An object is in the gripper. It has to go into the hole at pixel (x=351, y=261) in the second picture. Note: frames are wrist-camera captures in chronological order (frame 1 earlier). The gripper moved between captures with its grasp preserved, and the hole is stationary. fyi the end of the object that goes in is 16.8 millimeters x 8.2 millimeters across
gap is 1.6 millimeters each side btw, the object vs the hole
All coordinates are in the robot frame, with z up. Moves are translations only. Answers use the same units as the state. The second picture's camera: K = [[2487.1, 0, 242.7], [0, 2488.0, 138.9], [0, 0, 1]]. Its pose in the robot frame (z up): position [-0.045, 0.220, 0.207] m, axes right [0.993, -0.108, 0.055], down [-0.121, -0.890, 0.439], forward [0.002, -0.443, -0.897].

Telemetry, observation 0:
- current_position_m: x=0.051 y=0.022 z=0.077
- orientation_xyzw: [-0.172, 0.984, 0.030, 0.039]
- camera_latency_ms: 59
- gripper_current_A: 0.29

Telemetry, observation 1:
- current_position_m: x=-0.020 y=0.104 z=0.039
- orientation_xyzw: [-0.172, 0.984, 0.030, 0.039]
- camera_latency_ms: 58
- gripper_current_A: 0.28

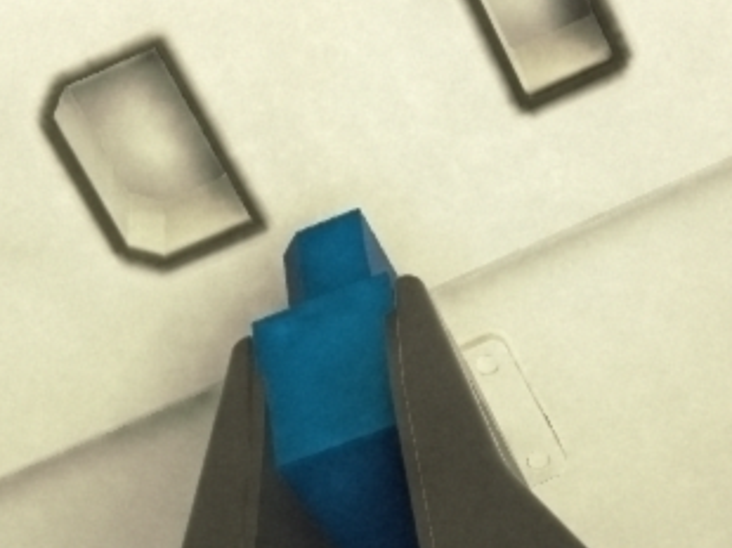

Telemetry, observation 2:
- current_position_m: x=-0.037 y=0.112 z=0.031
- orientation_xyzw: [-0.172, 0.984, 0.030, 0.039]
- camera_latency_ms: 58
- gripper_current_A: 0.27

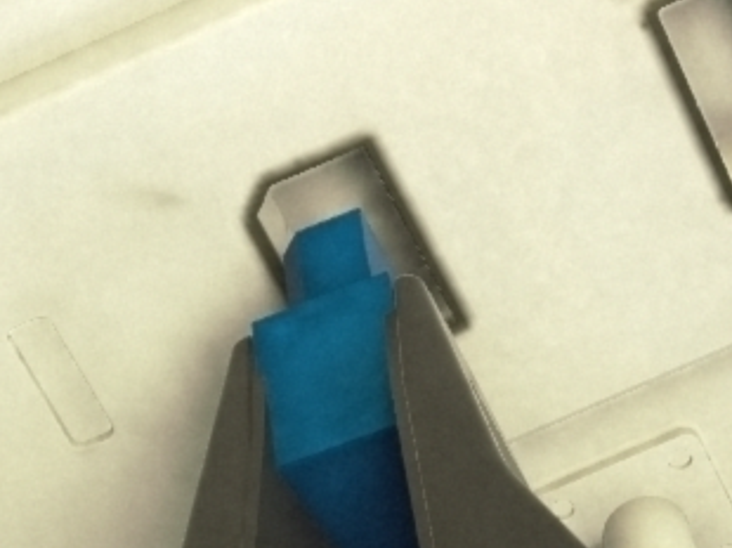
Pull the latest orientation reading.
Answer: [-0.172, 0.984, 0.030, 0.039]
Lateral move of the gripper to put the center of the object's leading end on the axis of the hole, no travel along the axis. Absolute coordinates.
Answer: x=-0.037 y=0.112 z=0.031
